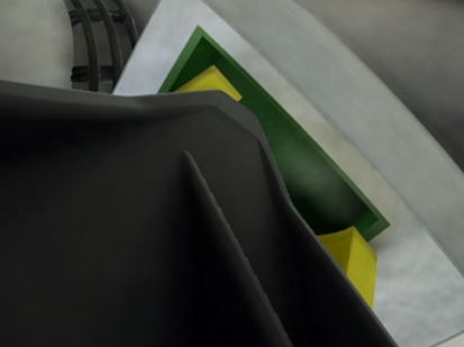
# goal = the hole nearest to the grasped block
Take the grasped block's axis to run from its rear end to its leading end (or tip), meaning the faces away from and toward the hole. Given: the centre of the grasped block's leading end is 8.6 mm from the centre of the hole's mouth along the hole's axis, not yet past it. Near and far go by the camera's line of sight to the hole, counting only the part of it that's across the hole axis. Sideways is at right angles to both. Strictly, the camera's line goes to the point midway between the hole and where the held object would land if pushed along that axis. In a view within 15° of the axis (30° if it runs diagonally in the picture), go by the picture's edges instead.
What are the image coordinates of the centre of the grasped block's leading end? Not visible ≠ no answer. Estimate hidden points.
(256, 196)
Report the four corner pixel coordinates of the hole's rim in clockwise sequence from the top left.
(202, 35), (379, 219), (295, 280), (151, 118)
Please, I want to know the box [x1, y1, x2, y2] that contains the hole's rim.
[151, 35, 379, 280]
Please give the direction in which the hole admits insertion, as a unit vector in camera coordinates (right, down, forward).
[0.64, -0.33, 0.69]
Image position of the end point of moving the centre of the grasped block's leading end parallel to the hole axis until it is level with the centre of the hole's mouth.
(272, 182)
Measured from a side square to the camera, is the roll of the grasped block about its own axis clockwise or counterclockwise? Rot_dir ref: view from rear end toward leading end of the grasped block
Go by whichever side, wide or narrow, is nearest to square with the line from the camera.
clockwise
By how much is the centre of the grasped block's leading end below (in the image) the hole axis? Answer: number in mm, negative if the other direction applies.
7.3
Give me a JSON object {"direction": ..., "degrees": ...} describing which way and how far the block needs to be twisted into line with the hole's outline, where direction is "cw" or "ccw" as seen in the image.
{"direction": "ccw", "degrees": 8}
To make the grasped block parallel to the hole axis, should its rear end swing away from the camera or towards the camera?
away
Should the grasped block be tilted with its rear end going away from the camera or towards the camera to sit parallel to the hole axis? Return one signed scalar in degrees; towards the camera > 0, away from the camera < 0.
-11
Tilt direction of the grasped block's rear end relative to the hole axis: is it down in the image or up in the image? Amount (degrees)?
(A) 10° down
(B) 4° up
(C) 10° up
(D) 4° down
A
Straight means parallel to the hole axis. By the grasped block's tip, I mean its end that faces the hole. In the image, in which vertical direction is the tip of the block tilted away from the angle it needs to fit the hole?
Up
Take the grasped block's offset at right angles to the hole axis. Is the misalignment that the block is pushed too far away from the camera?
No
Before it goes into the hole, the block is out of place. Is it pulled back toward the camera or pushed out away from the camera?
Pulled back
